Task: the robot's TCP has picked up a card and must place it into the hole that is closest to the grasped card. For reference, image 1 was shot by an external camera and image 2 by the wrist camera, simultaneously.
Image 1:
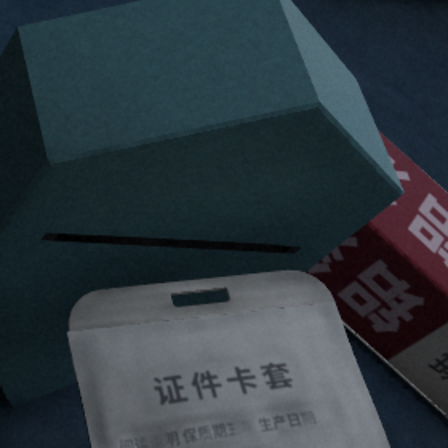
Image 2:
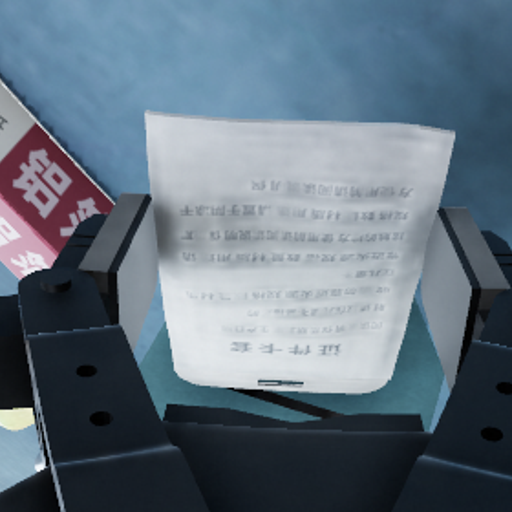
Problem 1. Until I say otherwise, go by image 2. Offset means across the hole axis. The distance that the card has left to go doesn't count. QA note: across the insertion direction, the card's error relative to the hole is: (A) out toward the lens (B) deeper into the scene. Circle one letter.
A

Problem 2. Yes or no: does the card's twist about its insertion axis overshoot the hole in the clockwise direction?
No

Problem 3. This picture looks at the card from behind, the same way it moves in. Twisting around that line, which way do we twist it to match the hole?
Clockwise.
